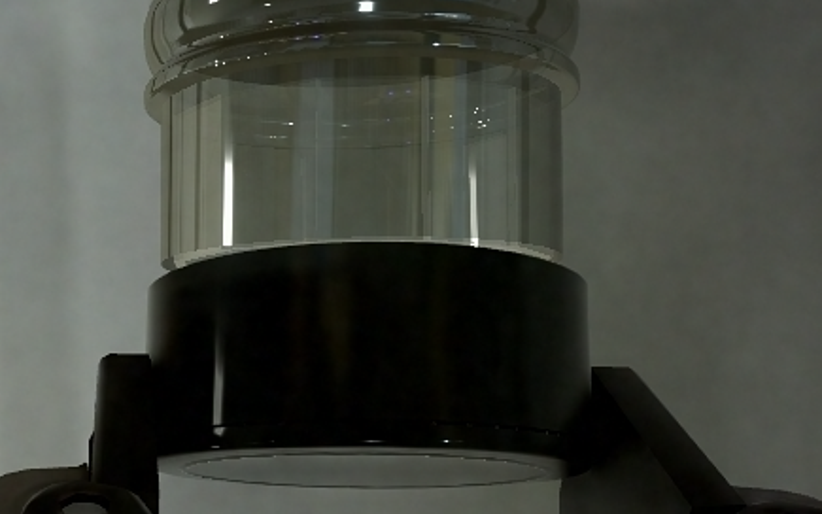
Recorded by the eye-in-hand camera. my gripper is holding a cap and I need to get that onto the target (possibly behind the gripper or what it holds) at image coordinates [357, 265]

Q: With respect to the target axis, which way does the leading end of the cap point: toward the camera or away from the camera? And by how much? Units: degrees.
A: 7° away
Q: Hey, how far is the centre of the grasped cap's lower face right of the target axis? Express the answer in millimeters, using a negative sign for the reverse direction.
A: 0.5
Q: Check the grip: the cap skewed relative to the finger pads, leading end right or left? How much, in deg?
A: 0°
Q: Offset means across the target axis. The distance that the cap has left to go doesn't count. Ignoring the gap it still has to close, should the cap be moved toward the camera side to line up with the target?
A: No
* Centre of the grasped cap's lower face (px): (361, 296)
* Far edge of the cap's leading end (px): (361, 338)
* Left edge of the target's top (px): (171, 268)
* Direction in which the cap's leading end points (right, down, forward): [0.03, -0.99, 0.17]
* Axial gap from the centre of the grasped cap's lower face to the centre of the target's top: 4.5 mm
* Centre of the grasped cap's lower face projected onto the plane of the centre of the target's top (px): (361, 261)
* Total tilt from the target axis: 7°
